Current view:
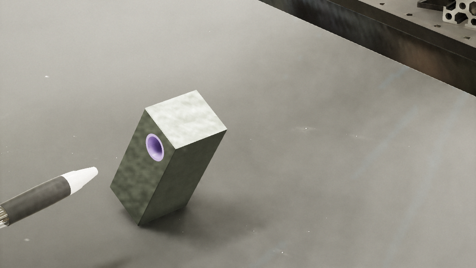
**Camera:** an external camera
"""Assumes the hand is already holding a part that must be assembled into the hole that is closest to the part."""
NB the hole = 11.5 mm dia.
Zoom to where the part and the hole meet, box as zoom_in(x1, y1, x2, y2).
zoom_in(0, 80, 180, 260)
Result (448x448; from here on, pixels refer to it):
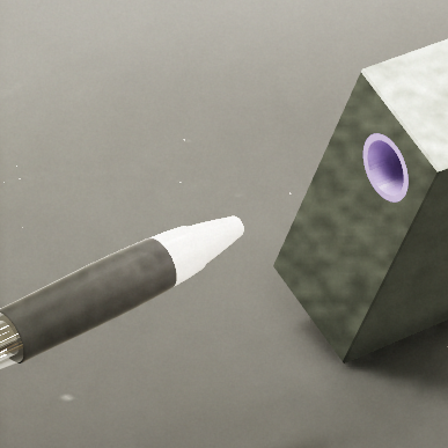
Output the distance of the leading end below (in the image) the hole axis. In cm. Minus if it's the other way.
0.02
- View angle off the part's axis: 62°
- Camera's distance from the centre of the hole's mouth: 60.6 cm
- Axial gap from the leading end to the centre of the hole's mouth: 3.33 cm
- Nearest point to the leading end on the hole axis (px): [250, 219]
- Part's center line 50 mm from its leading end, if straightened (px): [17, 309]
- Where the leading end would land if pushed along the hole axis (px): [373, 173]
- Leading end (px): [238, 225]
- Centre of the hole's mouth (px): [385, 167]
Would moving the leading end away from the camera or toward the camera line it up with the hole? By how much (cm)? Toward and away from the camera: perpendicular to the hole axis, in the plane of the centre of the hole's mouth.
Toward, 0.50 cm
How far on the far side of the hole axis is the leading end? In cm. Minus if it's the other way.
0.50
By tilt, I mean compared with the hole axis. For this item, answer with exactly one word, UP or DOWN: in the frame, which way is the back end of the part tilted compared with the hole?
DOWN
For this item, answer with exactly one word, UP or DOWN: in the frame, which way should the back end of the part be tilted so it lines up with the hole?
UP
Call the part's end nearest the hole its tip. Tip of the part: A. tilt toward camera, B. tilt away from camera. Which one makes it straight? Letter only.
B
